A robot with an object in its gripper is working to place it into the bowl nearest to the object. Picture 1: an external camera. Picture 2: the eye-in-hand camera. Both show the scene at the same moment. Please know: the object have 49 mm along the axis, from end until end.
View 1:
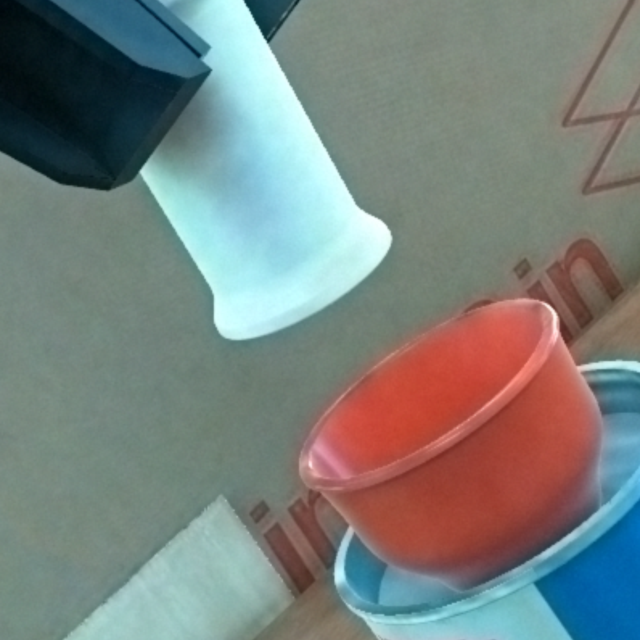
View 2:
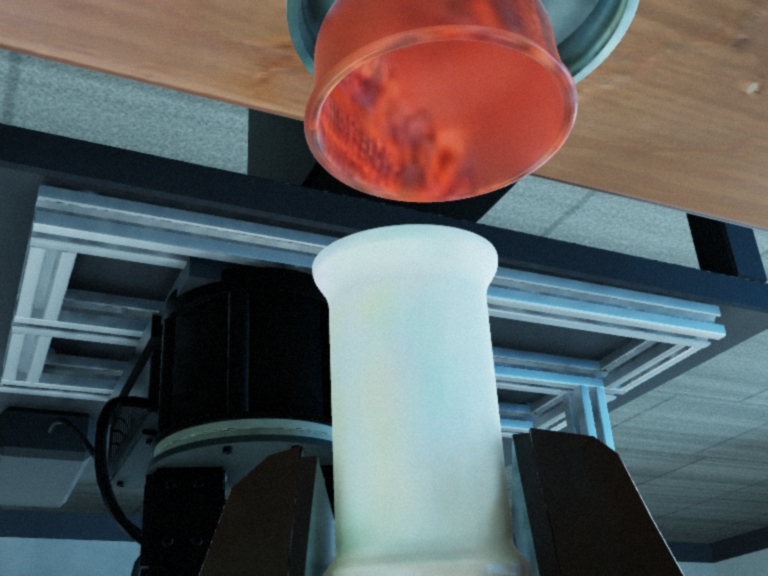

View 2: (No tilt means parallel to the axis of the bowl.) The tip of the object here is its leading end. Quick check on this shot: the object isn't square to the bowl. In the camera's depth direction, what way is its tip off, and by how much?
Toward the camera, 6.0°
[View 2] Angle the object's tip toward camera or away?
away
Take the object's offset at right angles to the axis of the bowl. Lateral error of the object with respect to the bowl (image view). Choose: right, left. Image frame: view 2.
Left
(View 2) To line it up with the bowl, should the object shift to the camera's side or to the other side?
the other side
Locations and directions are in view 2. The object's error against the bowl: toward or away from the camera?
Toward
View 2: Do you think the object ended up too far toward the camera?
Yes
